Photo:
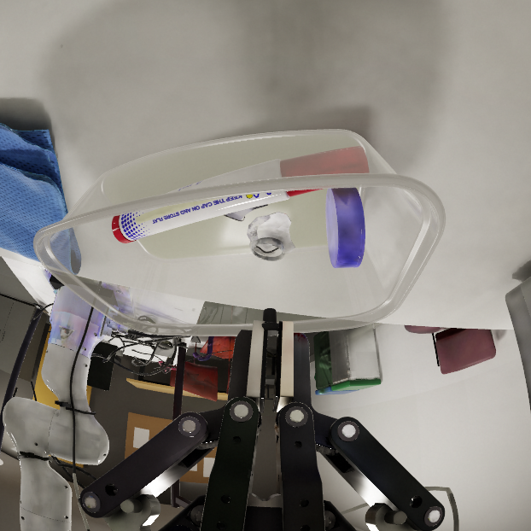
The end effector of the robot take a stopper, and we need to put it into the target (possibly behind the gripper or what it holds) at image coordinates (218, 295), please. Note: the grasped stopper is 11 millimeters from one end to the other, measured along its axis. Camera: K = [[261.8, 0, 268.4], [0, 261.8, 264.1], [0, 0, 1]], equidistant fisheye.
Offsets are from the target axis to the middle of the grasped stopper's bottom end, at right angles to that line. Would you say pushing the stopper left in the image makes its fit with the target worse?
No
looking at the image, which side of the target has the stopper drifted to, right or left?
right
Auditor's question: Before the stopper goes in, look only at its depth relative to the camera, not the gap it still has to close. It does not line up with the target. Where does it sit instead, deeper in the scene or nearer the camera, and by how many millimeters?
Deeper in the scene, 6 mm
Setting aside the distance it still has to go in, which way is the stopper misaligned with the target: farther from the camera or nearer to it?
Farther
